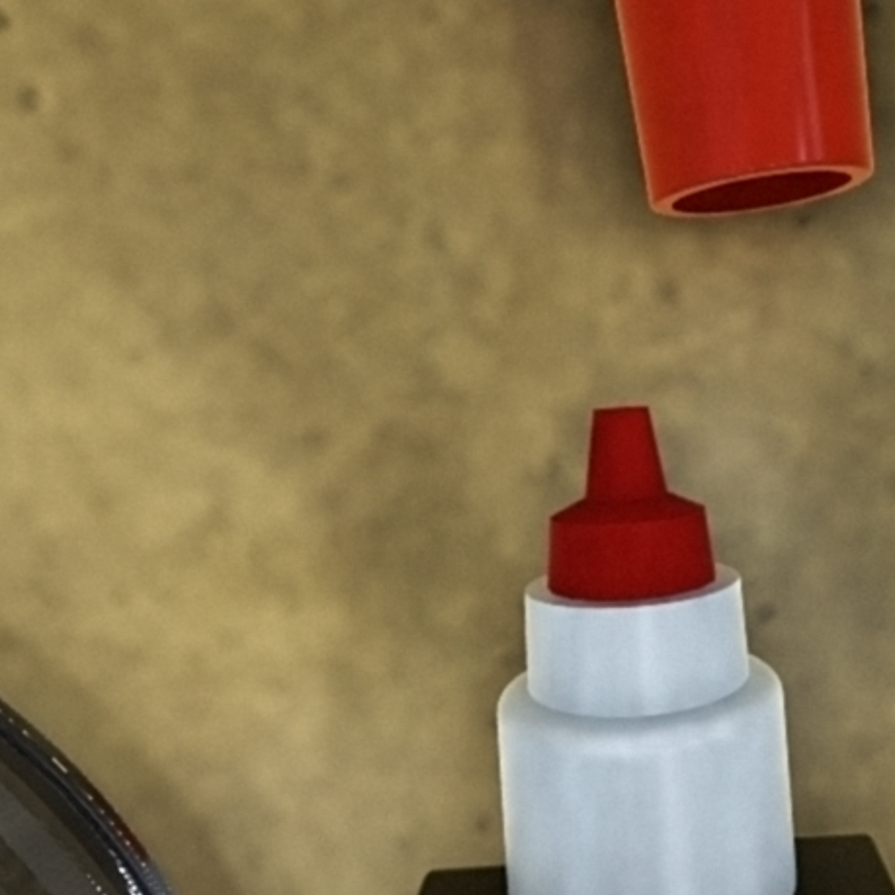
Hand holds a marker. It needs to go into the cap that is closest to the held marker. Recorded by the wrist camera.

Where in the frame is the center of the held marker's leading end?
(620, 407)

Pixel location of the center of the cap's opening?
(760, 193)

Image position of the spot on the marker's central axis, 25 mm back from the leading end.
(649, 837)

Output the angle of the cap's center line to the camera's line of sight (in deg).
80°

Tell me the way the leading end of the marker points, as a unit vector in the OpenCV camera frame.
[-0.07, -1.00, -0.02]

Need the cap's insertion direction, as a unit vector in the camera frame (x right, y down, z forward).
[-0.13, -0.99, -0.04]

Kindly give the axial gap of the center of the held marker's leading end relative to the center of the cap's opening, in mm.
13.7 mm

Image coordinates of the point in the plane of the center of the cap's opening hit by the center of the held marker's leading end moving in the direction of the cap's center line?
(588, 169)

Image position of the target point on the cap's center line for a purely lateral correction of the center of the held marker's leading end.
(784, 376)

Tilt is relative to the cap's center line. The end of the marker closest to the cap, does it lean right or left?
It leans right.

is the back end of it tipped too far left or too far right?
left

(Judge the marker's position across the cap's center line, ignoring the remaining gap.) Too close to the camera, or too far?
Too close.

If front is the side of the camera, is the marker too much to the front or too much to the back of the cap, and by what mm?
Too much to the front, 16.1 mm.

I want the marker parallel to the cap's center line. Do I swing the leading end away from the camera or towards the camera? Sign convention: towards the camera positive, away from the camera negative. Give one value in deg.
+1
